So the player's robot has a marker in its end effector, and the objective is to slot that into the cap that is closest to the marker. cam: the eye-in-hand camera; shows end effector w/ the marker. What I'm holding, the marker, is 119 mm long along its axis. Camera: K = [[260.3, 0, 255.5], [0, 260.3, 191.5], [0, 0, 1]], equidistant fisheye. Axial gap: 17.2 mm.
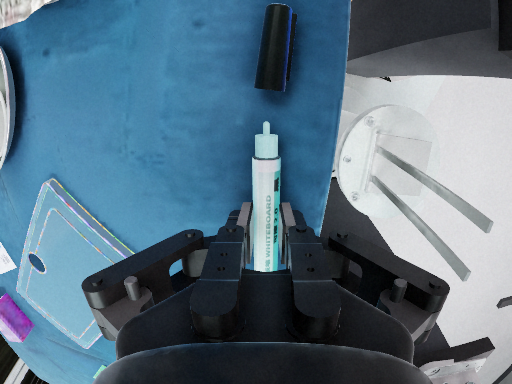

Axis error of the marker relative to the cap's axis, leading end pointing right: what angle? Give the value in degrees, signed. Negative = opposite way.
-7
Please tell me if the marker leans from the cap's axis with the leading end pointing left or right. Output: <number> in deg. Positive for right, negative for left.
-7
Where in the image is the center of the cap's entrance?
(269, 89)
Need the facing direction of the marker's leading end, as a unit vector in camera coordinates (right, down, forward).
[-0.01, -0.93, -0.36]
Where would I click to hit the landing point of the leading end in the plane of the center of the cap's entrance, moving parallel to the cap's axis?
(270, 90)
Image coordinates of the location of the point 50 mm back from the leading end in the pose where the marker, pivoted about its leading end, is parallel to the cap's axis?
(256, 204)
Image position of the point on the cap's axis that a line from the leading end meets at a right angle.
(265, 121)
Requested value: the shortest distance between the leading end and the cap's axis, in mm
2.2 mm
